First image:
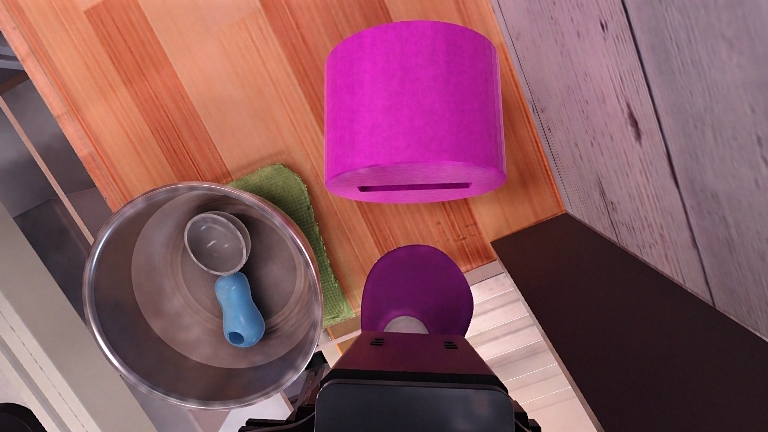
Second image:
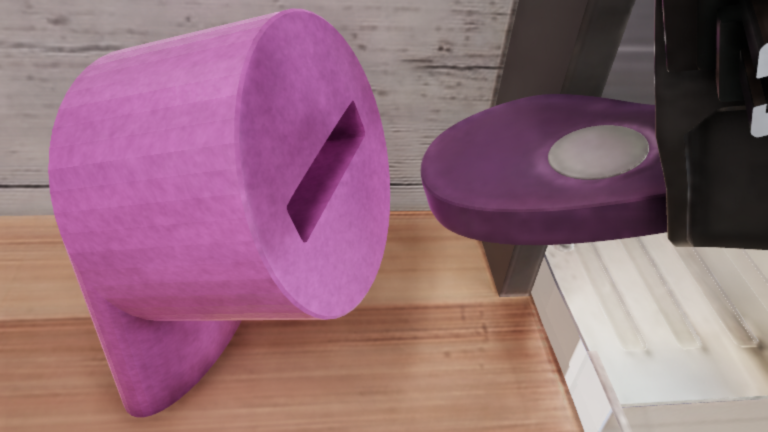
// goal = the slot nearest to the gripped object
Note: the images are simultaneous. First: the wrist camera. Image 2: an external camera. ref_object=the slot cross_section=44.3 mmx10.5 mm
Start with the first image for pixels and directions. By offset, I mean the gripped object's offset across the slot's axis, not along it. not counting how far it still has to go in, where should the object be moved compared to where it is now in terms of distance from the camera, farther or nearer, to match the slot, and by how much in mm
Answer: nearer, 5 mm

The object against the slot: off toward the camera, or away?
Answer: away

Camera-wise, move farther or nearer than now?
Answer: Nearer

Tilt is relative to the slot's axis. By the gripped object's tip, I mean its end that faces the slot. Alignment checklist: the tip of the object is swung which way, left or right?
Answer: right
